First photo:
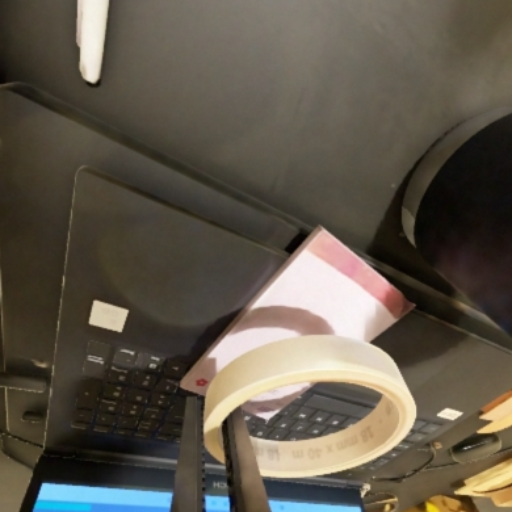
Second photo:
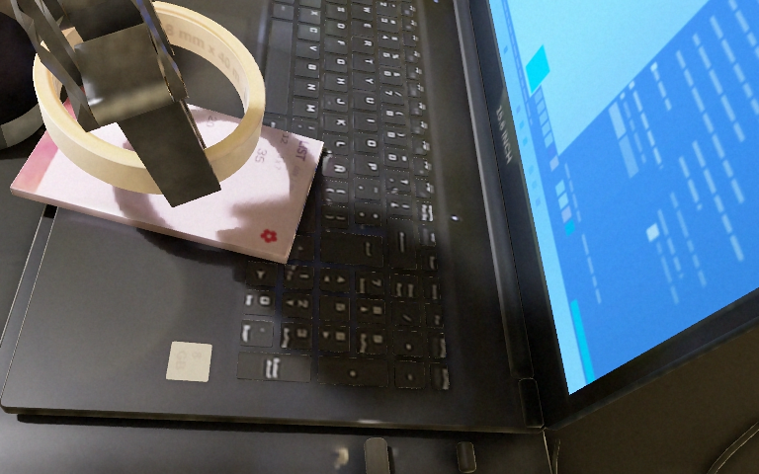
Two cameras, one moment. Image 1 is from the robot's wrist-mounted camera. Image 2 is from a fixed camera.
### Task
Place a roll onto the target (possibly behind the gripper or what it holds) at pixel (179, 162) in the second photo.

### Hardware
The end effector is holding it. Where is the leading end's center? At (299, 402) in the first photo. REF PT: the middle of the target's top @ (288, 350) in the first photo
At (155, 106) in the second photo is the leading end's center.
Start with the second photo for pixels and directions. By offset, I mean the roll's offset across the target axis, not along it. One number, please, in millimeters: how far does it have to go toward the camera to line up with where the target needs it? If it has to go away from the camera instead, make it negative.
-8 mm

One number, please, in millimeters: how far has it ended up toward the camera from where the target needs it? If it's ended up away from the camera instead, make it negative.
+8 mm

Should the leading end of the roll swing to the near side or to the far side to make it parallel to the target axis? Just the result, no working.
near side

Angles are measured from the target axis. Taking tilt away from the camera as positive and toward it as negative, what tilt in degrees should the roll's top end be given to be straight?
+5°

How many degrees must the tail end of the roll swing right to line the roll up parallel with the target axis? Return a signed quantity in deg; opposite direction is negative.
-1

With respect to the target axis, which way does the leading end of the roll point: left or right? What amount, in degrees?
left, 1 degree

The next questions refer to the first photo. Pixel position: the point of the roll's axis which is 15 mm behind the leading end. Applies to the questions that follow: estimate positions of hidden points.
(304, 427)

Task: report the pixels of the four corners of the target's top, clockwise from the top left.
(323, 226), (416, 306), (268, 420), (177, 387)

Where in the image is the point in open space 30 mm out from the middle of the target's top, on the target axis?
(298, 385)

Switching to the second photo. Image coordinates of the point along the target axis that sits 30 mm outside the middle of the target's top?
(178, 122)

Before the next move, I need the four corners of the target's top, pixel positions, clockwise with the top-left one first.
(82, 73), (324, 141), (289, 261), (6, 187)

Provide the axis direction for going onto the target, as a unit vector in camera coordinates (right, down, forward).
[-0.22, 0.56, 0.80]

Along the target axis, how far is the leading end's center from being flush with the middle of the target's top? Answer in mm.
49 mm

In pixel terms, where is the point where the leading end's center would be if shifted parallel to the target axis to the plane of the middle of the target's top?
(161, 175)

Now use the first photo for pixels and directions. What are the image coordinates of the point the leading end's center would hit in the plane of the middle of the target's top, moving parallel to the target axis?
(281, 337)
